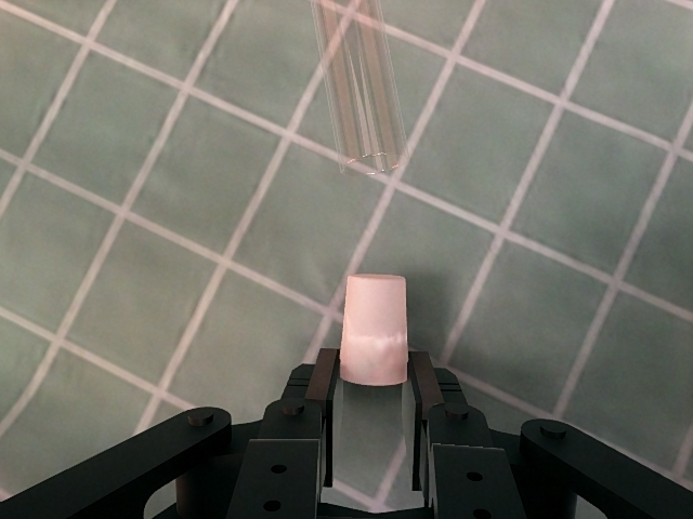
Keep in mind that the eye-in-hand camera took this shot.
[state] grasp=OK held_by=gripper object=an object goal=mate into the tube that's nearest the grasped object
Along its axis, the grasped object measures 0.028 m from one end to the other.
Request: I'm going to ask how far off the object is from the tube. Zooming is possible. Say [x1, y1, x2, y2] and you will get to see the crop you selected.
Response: [150, 90, 500, 440]
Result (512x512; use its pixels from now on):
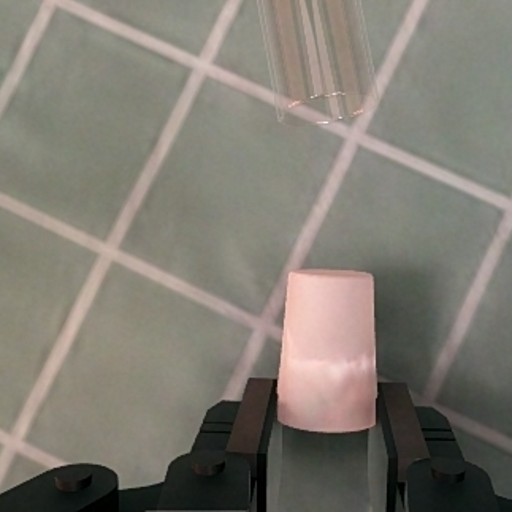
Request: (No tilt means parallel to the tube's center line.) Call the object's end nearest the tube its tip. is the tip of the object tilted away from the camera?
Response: no
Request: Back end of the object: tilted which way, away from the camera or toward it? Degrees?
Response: Away from the camera, 7°
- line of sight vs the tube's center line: 75°
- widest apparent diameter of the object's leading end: 85 px
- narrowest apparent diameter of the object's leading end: 6 px
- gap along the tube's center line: 30.6 mm
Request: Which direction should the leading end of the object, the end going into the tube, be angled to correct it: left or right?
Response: left
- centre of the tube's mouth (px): (328, 111)
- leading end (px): (330, 272)
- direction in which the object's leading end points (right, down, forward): [0.03, -1.00, -0.04]
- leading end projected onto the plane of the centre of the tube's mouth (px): (302, 116)
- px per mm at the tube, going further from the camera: 1.4
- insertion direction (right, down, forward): [-0.17, -0.98, 0.10]
